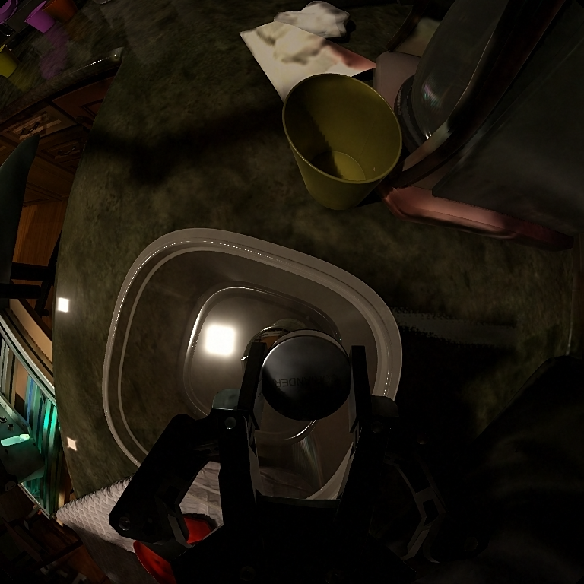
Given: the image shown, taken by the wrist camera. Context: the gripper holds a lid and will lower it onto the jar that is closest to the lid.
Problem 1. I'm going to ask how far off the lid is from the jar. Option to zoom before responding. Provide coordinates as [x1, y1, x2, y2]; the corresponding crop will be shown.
[160, 270, 410, 520]
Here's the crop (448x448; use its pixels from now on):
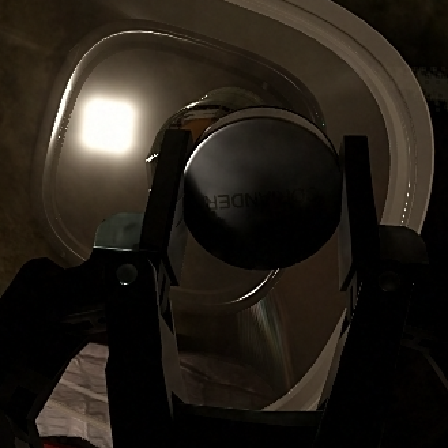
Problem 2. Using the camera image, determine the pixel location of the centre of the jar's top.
[205, 173]
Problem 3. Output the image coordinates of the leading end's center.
[263, 181]
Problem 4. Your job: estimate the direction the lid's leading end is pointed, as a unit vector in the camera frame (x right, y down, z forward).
[0.09, -0.03, 1.00]
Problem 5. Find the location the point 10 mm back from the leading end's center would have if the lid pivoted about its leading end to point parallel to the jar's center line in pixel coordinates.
[261, 190]
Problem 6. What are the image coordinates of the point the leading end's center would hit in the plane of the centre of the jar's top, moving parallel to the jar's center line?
[263, 174]
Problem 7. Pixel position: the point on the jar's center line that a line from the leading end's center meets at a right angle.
[201, 179]
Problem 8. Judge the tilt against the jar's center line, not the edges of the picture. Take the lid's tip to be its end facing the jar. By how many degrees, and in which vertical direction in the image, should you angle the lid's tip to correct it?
3° down
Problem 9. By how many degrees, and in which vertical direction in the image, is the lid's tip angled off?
3° up
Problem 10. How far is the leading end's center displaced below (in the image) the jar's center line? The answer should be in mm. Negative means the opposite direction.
0
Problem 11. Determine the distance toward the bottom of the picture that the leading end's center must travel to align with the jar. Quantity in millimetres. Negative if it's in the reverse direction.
0
